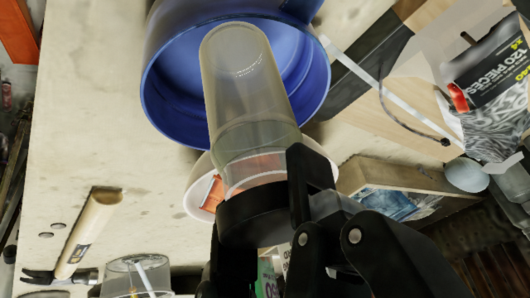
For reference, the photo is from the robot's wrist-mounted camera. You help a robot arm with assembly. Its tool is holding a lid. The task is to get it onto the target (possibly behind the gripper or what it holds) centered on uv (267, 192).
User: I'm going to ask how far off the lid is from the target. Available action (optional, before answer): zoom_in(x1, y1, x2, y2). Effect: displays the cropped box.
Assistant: zoom_in(200, 110, 360, 270)
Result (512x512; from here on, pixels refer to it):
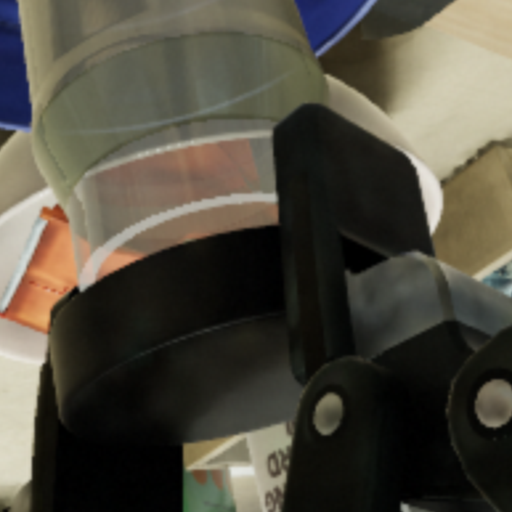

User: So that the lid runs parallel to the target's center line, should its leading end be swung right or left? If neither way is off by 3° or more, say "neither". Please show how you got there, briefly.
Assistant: Leading end at (225, 308)
10 mm back along its center line: (242, 376)
If it were straight, that would be at (241, 376)
The difference has a component of 0.6 px right
At about 7.38 px/mm, that's 0.6 / 7.38 = 0.1 mm
Its back end leans asin(0.1 / 10) = 1° that way, so its leading end points left
=> neither

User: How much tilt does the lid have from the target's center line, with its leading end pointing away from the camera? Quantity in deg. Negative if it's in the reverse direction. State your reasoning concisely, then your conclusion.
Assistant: If it were straight, the lid would be seen about 68° from end-on
It's seen about 69° from end-on
Its back end leans 69 - 68 = 1° away from the camera, so its leading end points toward the camera
=> -1

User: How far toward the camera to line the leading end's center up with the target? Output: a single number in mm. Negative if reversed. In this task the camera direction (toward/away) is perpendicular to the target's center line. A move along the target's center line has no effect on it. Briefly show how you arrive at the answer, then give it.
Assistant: Leading end at (225, 308), target at (215, 264)
Gap along the axis ≈ 7.9 mm
Pushed straight on, it lands at (214, 259)
Its miss has a component of 5.2 px toward the camera
Scale that way ≈ 2.89 px/mm
Offset = 5.2 / 2.89 = 1.8 mm
=> -1.8

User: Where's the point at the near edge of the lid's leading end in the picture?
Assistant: (208, 234)

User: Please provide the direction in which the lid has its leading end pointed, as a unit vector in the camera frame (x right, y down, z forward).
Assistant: [-0.21, -0.82, 0.52]
